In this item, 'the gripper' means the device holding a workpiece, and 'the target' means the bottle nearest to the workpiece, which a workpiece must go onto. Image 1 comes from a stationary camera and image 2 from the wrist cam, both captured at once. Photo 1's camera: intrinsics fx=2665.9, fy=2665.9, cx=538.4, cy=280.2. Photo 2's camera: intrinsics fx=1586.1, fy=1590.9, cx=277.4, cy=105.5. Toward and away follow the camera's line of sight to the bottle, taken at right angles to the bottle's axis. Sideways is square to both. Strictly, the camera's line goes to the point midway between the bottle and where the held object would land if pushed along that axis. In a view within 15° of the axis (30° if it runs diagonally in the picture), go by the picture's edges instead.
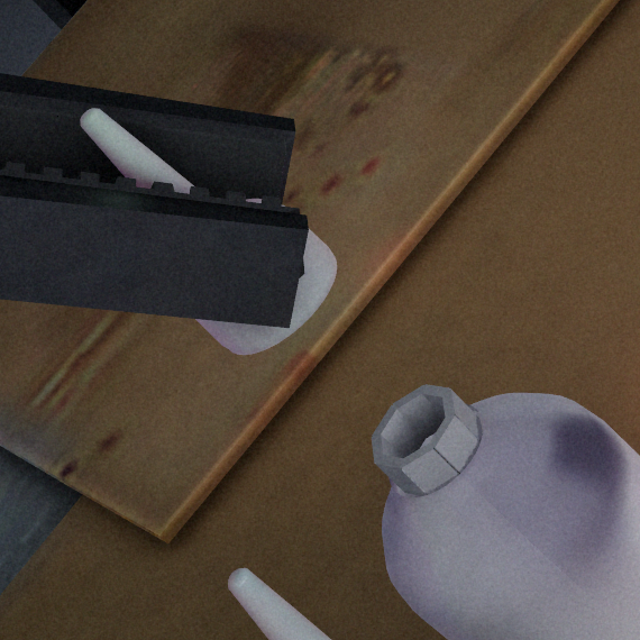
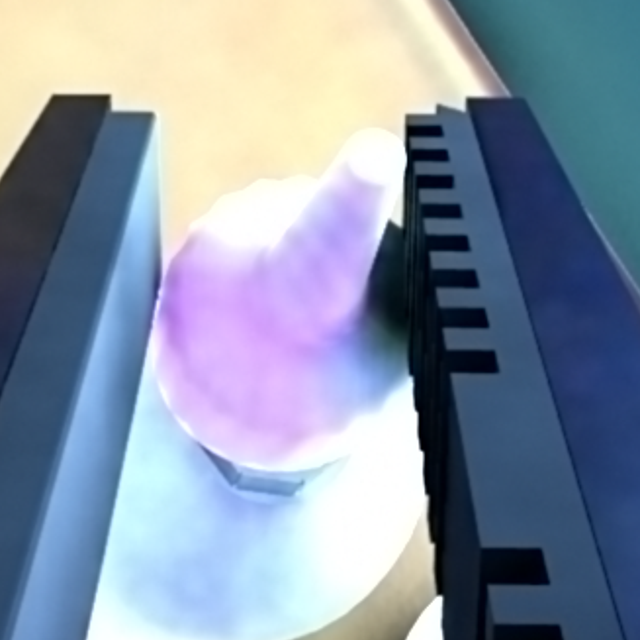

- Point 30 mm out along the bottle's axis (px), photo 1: (260, 269)
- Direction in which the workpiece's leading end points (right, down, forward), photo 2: [-0.12, 0.39, 0.91]
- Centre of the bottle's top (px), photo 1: (412, 425)
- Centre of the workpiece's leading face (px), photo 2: (275, 345)
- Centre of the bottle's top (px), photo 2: (279, 402)
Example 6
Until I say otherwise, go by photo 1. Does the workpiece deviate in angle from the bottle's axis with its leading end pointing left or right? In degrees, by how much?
Right, 1°
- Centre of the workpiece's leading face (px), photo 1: (284, 304)
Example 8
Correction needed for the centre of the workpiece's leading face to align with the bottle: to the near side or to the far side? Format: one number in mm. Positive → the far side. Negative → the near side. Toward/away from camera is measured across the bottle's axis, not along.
-3.0
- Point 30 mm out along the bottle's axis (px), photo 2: (330, 290)
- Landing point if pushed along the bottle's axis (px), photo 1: (398, 419)
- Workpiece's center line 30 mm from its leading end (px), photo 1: (117, 140)
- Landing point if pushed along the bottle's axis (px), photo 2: (246, 422)
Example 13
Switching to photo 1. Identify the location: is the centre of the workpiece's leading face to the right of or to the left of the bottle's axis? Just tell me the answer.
Left
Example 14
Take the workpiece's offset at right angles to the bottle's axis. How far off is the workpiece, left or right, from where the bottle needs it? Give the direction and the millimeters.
0.8 mm left
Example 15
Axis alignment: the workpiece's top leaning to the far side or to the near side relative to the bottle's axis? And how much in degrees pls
Near side, 1°
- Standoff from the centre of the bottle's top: 22.8 mm
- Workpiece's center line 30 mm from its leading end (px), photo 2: (349, 189)
